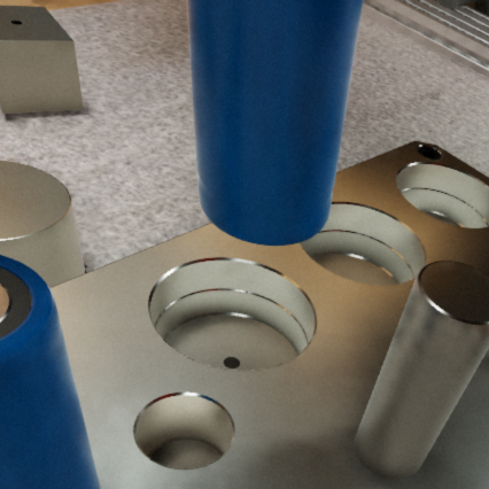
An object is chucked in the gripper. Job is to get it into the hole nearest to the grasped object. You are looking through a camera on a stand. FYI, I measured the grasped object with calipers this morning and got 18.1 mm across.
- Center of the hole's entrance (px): [185, 429]
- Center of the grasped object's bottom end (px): [265, 206]
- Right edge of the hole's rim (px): [233, 431]
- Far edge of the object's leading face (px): [264, 168]
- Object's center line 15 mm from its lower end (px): [271, 95]
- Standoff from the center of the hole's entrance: 49.1 mm
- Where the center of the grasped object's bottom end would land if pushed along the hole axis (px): [242, 420]
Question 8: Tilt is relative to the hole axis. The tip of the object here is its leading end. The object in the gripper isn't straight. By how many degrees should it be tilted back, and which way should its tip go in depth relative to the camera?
3°, tip toward the camera
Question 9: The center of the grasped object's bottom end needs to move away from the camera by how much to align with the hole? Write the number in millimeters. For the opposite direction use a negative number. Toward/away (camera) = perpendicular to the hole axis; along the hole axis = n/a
-3.1
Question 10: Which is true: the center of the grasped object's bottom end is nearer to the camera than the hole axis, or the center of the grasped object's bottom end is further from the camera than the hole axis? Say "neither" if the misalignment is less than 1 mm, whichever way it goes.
Further
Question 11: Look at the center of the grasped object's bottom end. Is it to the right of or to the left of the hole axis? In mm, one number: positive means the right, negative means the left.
11.3
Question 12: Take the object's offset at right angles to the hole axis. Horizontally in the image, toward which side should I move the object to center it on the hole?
The left.
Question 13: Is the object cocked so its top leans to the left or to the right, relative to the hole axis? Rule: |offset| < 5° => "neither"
neither
